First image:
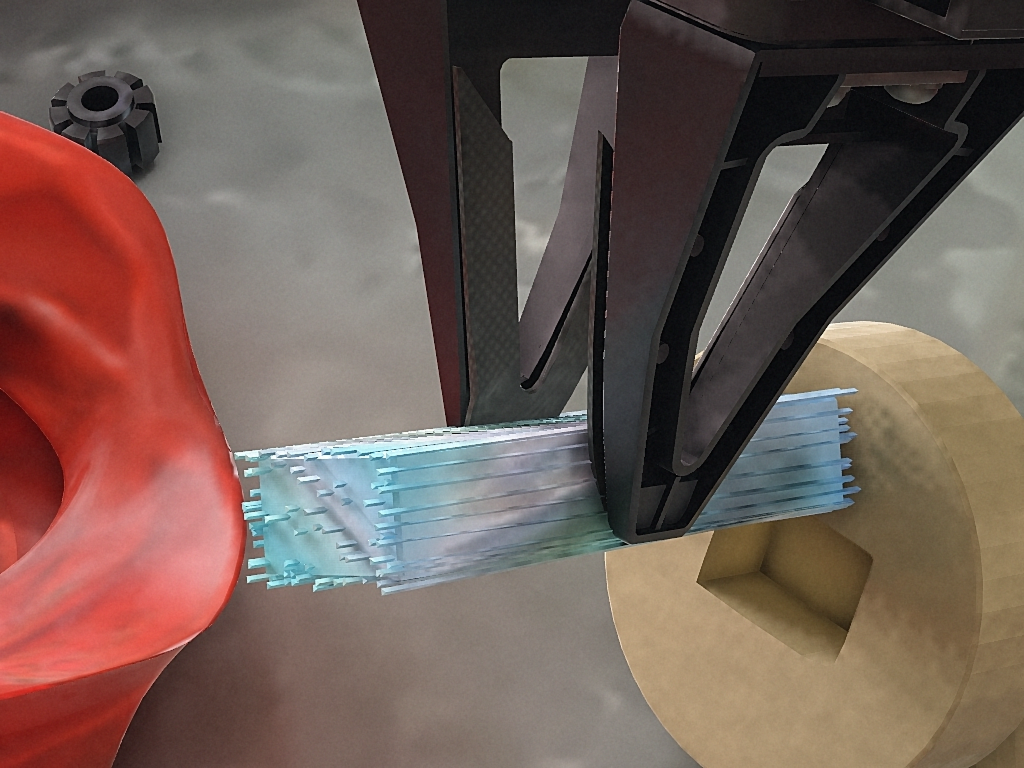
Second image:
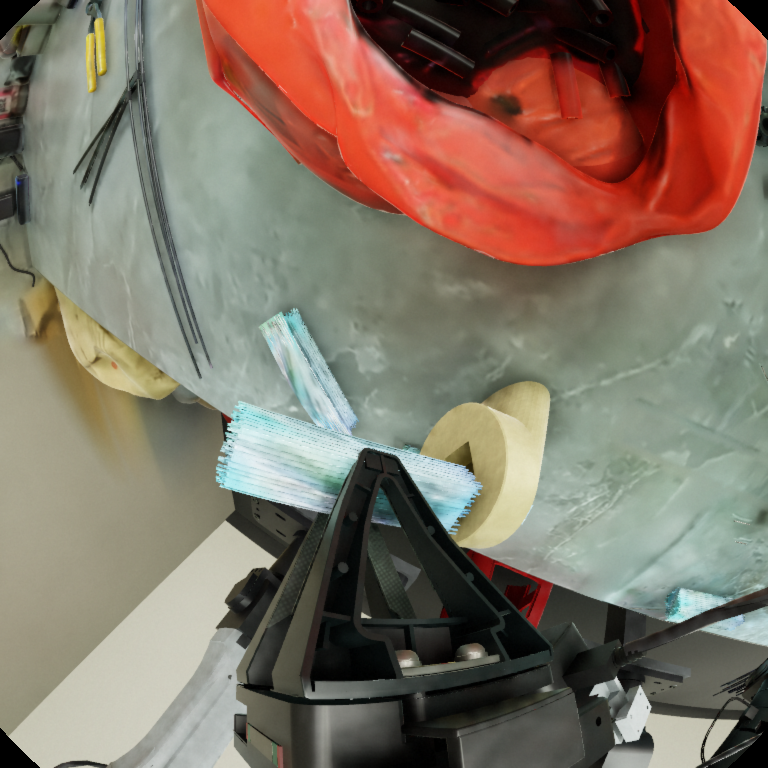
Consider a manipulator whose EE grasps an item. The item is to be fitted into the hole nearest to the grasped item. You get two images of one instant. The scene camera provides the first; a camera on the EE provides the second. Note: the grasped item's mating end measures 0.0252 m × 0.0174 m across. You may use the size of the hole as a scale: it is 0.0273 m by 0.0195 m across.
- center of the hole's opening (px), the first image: (784, 570)
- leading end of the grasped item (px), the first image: (792, 449)
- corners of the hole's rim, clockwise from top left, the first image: (736, 465), (876, 556), (831, 676), (695, 583)
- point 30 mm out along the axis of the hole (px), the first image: (648, 594)
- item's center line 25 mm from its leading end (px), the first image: (681, 465)
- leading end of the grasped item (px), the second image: (462, 501)
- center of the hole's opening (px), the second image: (452, 472)
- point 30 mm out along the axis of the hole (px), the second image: (398, 457)
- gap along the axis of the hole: 1.3 mm
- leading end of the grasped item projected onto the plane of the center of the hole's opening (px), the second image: (464, 501)
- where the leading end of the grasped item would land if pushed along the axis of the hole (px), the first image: (798, 449)
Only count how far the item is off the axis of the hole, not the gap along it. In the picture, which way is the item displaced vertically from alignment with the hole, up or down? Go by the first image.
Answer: Up
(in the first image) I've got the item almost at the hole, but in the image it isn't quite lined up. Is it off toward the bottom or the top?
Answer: top
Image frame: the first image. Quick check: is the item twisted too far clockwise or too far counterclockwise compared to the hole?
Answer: counterclockwise
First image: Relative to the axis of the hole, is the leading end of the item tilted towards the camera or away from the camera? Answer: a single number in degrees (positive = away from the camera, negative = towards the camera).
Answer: 1
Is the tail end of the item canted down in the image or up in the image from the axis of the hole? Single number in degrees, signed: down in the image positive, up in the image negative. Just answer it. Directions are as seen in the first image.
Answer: 0
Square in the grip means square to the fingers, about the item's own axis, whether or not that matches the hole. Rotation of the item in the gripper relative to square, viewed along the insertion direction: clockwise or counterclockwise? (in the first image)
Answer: Counterclockwise
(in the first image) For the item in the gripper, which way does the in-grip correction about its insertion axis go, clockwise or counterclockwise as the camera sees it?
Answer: clockwise
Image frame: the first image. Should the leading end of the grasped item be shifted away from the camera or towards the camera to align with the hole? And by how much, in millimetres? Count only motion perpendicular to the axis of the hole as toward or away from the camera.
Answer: 6.1 mm away
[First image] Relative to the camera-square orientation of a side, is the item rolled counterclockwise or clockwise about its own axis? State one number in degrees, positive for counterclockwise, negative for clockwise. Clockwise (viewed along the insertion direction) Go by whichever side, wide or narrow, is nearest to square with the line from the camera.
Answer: -5
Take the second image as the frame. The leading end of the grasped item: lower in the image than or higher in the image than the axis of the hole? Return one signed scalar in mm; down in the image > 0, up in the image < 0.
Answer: 11.7
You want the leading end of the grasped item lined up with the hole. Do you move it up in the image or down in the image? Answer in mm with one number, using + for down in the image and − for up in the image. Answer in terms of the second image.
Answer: -11.7
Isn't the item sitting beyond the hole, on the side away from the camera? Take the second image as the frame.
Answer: No
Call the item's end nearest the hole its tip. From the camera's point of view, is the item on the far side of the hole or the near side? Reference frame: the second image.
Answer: The near side
